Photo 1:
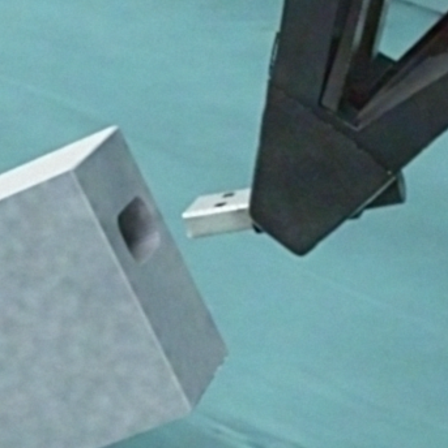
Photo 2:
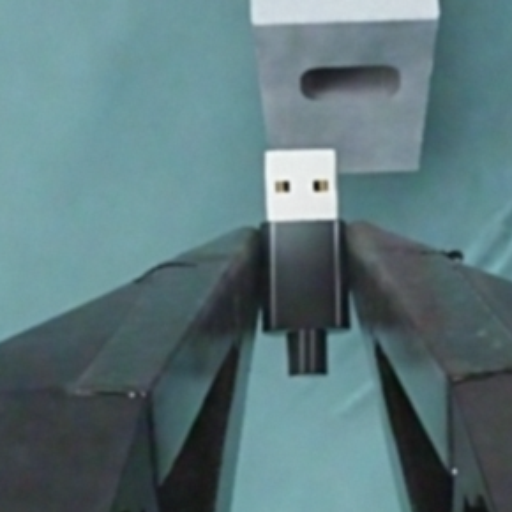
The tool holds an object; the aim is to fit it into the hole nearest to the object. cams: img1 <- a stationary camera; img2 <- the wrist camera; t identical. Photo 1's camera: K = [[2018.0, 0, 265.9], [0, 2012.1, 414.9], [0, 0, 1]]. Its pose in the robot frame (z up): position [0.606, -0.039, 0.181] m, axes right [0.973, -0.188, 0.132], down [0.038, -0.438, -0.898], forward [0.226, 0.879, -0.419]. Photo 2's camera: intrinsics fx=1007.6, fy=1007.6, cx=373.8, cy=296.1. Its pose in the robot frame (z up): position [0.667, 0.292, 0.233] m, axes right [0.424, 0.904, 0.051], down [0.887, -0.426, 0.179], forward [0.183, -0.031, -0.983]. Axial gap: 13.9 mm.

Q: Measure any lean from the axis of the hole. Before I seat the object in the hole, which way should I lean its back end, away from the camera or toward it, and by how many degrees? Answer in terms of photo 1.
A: Toward the camera, by 1.9 degrees.
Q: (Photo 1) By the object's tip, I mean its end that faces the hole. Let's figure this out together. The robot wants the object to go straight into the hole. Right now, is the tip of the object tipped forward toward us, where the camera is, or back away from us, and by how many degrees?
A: Forward toward us, 1.9 degrees.
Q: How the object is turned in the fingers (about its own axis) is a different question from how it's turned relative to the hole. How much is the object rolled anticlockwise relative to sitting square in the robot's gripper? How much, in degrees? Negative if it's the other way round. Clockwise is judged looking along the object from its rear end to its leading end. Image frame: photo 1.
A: -1.5
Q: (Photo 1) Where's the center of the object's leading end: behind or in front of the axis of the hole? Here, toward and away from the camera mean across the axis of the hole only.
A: in front
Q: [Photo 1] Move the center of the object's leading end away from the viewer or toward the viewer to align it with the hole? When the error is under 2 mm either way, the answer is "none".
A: away
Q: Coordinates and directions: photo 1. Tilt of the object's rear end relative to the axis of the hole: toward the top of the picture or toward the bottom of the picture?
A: down
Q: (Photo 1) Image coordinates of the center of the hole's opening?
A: (139, 230)
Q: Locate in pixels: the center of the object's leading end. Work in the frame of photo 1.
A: (194, 217)
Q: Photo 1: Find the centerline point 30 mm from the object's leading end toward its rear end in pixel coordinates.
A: (361, 191)
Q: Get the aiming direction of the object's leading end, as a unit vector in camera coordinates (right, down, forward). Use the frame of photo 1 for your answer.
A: [-0.95, 0.12, 0.28]
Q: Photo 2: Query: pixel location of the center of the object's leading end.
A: (300, 155)
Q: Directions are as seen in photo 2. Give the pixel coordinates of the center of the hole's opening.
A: (350, 83)
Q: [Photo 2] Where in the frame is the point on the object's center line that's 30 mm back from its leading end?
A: (306, 333)
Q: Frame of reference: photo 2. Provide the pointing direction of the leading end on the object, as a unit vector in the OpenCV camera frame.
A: [-0.05, -0.98, 0.18]
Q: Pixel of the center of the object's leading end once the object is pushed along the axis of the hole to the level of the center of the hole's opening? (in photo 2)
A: (297, 85)
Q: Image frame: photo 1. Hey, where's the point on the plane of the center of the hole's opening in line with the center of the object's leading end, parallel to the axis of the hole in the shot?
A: (125, 245)
